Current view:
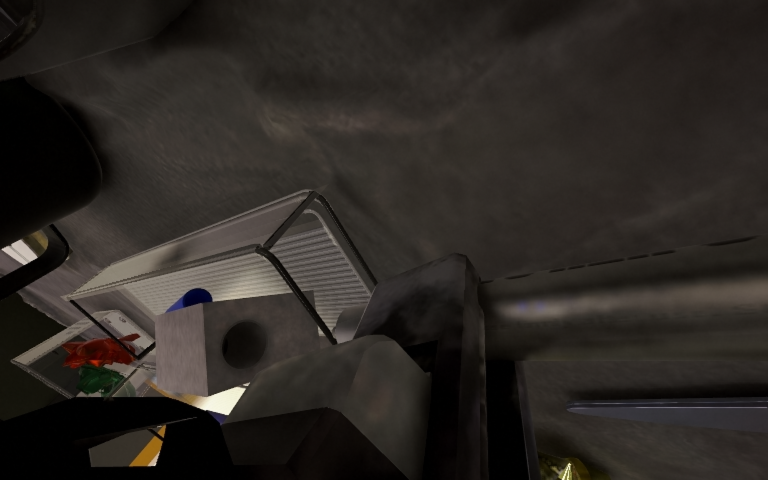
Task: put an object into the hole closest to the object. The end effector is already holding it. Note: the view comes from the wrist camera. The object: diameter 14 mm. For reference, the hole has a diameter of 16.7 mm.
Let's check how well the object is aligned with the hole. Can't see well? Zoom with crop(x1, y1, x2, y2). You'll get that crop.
crop(200, 260, 380, 440)
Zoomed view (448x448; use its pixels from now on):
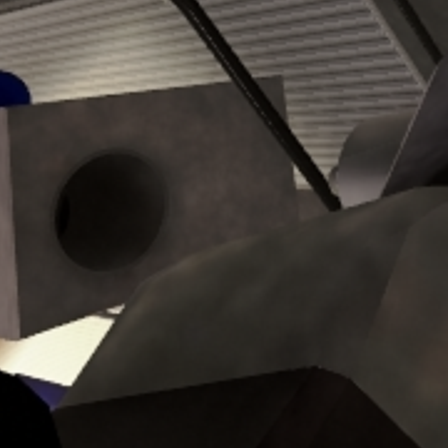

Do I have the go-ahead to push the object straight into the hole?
Not yet. Swing the object's rear end 3° away from the viewer, pivoting on its leading end. Shift the object 1.6 mm toward the bottom of the picture. Then slide it straight in.

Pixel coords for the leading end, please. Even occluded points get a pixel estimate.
(334, 180)

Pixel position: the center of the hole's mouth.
(113, 210)

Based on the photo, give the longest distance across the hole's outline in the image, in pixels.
123

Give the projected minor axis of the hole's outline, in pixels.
105

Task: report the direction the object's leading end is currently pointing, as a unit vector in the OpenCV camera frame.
[-0.73, 0.25, 0.63]

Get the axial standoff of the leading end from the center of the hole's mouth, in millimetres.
50.0

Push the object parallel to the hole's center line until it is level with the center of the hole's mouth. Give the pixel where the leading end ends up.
(108, 199)
